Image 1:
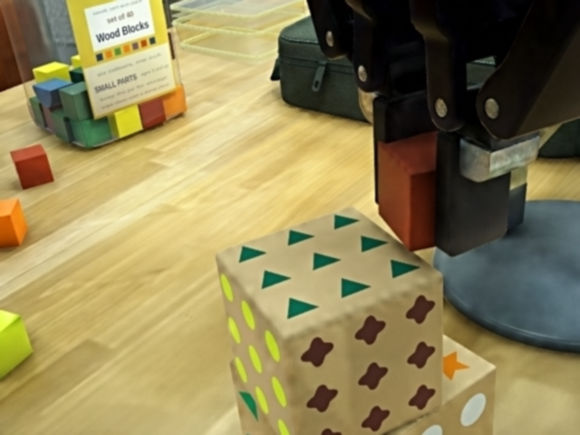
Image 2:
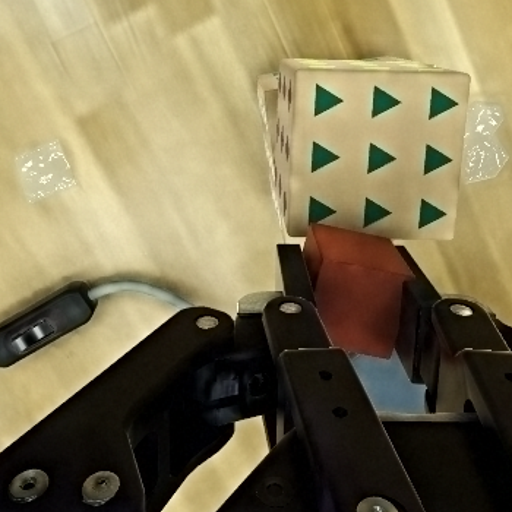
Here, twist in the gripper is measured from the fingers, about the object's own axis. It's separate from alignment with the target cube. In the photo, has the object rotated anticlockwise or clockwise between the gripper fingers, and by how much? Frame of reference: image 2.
It has rotated 12° clockwise between the fingers.
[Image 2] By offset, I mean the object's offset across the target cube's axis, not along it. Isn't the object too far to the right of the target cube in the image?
No
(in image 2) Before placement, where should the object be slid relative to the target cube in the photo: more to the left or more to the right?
It should be slid more to the right.
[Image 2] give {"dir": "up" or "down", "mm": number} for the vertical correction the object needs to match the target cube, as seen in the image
{"dir": "up", "mm": 32}
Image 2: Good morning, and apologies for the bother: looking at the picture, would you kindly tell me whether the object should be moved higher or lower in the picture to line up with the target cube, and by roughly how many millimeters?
Higher, by 32 mm
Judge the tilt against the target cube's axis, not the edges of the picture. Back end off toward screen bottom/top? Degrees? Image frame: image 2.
Toward screen bottom, 2°
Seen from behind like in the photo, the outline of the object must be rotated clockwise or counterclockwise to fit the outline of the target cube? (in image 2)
counterclockwise
